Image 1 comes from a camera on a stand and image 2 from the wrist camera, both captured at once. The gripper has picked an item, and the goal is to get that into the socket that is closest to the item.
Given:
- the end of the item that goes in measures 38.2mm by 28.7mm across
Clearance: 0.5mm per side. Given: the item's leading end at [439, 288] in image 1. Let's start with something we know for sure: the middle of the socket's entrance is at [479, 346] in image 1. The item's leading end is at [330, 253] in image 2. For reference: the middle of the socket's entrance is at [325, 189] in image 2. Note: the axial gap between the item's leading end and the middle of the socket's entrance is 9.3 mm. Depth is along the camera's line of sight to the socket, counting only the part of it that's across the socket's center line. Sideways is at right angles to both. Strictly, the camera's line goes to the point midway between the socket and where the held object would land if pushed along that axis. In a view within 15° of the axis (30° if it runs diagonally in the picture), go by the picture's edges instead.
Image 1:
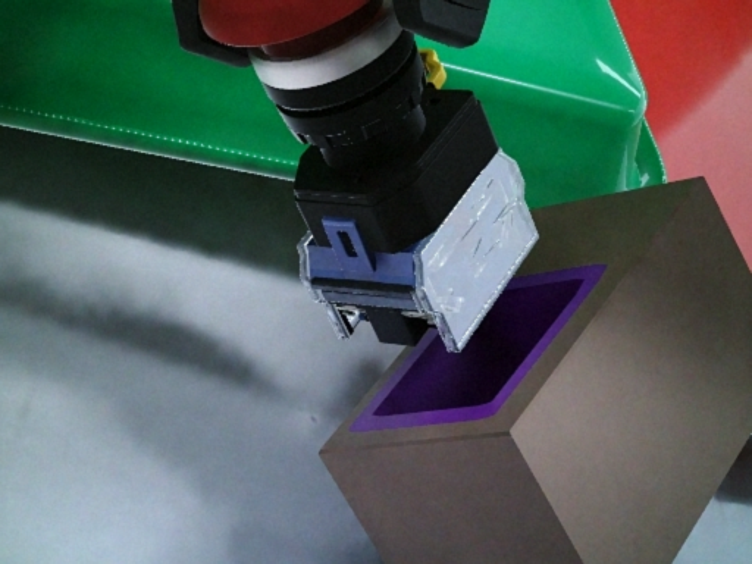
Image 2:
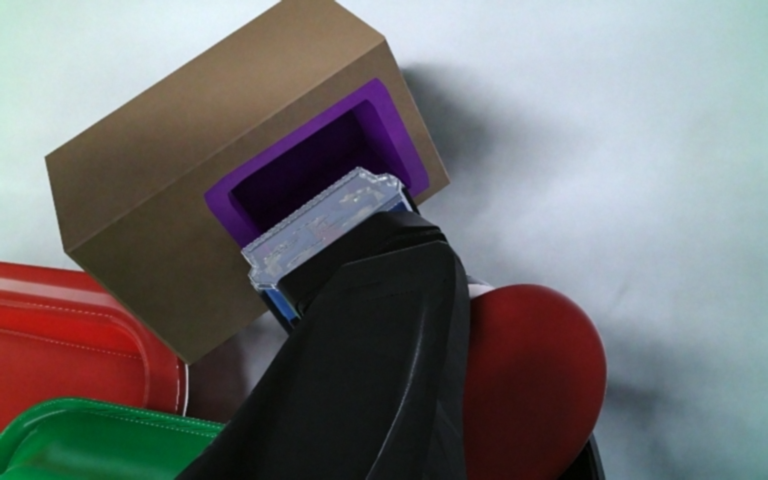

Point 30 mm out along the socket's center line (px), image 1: [405, 213]
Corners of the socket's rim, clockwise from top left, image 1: [469, 295], [589, 276], [492, 404], [368, 417]
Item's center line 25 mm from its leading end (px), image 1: [393, 185]
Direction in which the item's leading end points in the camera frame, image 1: [0.35, 0.75, 0.55]
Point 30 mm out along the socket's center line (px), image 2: [380, 258]
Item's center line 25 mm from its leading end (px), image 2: [375, 293]
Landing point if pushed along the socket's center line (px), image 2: [315, 232]
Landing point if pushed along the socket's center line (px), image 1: [461, 328]

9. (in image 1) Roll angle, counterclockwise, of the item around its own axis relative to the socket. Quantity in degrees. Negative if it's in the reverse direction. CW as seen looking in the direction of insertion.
-2

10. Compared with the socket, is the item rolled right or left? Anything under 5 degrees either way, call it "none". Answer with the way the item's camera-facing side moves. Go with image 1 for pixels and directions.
none

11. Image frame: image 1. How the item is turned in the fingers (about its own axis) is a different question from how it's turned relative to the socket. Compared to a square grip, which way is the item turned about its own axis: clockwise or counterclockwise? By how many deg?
7 degrees clockwise

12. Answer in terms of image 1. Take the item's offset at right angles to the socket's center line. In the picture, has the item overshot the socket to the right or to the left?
It has overshot to the left.

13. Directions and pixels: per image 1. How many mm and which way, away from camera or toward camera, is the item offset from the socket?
11.9 mm away from the camera.

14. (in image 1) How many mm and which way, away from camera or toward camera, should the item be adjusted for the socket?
11.9 mm toward the camera.

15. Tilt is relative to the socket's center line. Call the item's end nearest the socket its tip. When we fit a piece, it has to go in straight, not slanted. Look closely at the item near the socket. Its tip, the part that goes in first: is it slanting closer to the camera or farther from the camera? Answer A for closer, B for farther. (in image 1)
B

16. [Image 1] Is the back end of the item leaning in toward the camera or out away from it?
toward

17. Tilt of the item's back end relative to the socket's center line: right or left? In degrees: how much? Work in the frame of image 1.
4 degrees right

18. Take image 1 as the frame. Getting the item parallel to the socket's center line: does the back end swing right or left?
Left
